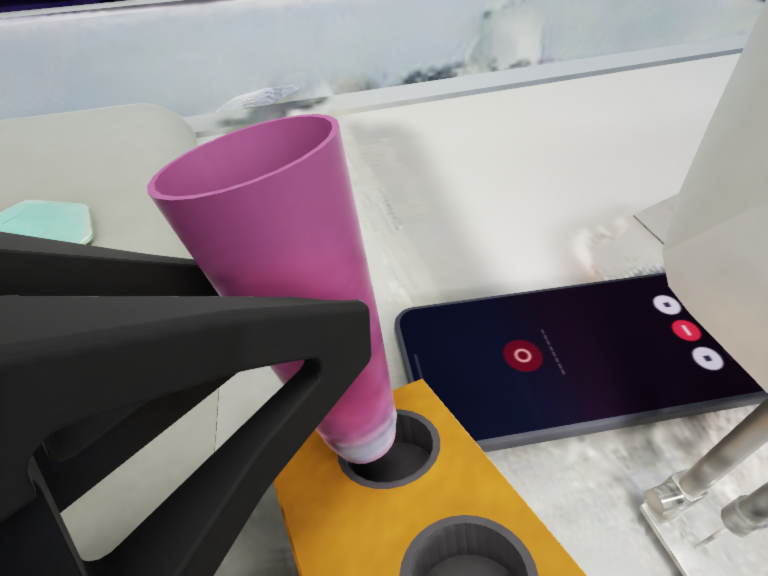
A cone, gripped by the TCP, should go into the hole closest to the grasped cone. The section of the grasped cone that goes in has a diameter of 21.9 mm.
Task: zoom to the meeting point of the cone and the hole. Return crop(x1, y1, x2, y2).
crop(110, 110, 560, 560)
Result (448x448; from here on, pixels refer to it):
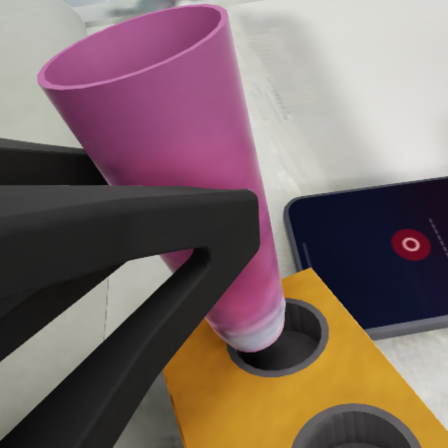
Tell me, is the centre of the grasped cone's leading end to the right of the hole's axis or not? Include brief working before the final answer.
Leading end at [254, 325], hole at [277, 334]
Gap along the axis ≈ 4.5 mm
Pushed straight in, it lands at [257, 337]
Its miss has a component of 20.1 px left
Scale that way ≈ 3.51 px/mm
Offset = 20.1 / 3.51 = 5.7 mm
=> No
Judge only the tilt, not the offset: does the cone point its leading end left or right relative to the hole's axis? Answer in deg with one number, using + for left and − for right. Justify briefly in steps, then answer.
Leading end at [254, 325]
50 mm back along its center line: [196, 188]
If it were straight, that would be at [219, 170]
The difference has a component of 26.1 px left
At about 4.39 px/mm, that's 26.1 / 4.39 = 5.9 mm
Its tail end leans asin(5.9 / 50) = 7° that way, so its leading end points right
=> -7
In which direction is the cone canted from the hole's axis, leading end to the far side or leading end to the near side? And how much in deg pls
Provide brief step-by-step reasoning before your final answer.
Leading end at [254, 325]
50 mm back along its center line: [196, 188]
If it were straight, that would be at [219, 170]
The difference has a component of 10.3 px to the near side
At about 1.98 px/mm, that's 10.3 / 1.98 = 5.2 mm
Its tail end leans asin(5.2 / 50) = 6° that way, so its leading end points to the far side
=> Far side, 6°
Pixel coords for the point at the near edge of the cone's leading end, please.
[260, 352]
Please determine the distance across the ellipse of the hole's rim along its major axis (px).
89 px
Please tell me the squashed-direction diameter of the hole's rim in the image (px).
66 px
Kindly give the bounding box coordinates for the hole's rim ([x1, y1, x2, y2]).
[233, 302, 321, 370]
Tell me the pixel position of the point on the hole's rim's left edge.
[233, 344]
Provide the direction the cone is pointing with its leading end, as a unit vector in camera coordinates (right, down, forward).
[0.24, 0.79, 0.56]
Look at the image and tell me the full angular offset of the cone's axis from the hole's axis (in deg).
9°
